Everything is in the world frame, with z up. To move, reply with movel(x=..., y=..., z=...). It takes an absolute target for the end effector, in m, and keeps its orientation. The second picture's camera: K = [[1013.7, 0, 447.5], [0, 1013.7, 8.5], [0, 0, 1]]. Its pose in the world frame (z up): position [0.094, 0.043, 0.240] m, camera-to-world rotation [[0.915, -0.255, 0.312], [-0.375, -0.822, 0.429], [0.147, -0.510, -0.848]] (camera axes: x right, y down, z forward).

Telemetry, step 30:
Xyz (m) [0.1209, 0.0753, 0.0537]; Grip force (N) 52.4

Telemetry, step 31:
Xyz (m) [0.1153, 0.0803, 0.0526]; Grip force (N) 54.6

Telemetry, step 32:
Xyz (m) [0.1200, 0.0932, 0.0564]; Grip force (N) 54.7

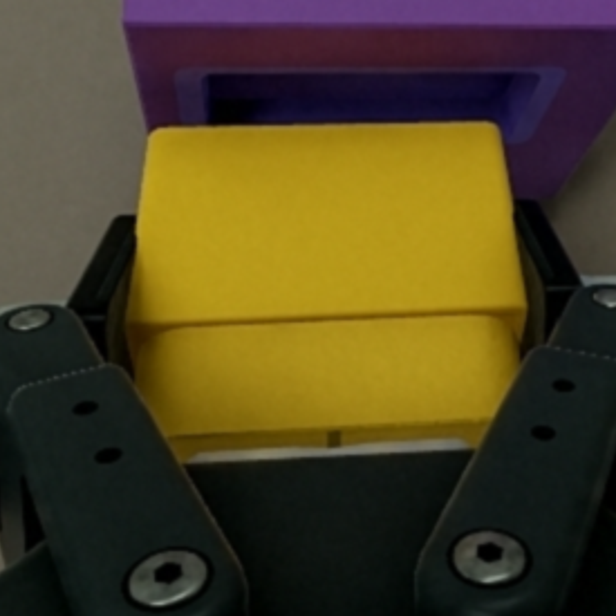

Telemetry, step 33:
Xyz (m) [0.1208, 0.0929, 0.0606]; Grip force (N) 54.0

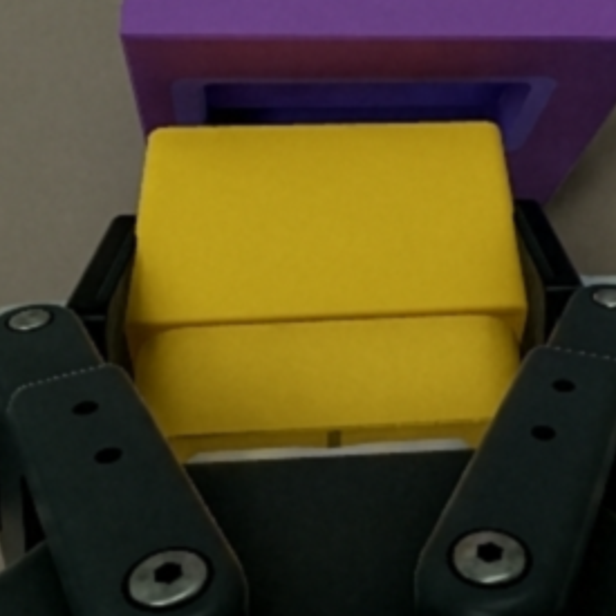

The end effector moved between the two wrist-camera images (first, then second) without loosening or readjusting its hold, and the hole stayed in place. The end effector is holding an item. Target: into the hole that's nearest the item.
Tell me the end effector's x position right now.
0.1208

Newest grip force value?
54.0 N
